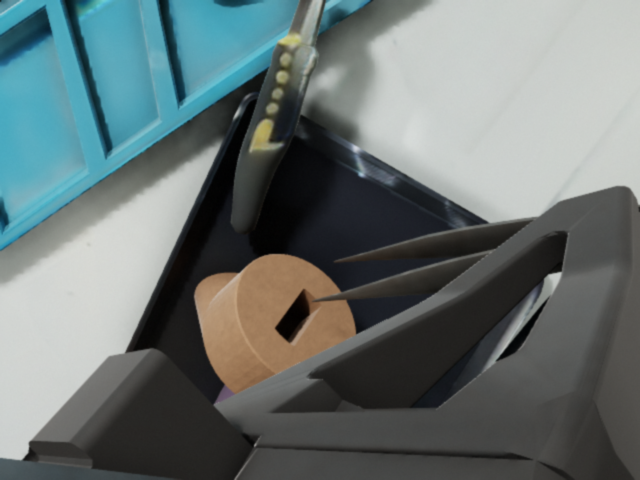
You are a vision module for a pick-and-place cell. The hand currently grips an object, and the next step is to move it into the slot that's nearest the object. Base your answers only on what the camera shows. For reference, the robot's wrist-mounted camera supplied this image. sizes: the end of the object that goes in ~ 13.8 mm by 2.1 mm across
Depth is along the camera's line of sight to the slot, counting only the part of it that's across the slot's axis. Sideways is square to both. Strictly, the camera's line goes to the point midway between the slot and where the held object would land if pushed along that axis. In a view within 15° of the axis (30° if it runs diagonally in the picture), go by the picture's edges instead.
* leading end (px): (323,281)
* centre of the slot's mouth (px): (299,316)
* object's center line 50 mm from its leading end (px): (454,259)
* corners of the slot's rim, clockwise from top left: (304,287), (322,304), (293,347), (274,328)
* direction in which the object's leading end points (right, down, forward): [-0.57, 0.14, 0.81]
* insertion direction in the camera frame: [-0.56, 0.49, 0.67]
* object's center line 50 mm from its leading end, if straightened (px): (447,181)
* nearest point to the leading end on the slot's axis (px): (322,298)
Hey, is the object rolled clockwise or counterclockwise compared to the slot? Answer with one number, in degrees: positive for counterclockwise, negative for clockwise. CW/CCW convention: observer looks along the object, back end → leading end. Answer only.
12
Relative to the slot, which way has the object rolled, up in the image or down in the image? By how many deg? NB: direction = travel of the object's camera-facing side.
down, 12°
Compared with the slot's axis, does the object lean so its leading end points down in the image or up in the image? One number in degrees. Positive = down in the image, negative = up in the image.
-17
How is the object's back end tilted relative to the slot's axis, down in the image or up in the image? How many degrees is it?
down, 17°
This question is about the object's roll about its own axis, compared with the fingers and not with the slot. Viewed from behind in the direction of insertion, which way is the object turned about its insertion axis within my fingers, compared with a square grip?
Anticlockwise
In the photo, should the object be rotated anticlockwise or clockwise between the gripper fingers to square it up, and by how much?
It should be rotated 10° clockwise between the fingers.
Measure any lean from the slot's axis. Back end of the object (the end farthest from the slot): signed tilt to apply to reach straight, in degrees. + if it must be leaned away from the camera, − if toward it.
15°
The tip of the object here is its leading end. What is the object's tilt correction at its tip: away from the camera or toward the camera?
The tip needs 15° toward the camera.
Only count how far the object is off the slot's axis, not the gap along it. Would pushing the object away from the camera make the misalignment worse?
Yes
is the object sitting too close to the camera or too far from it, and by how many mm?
too far from the camera, 4 mm
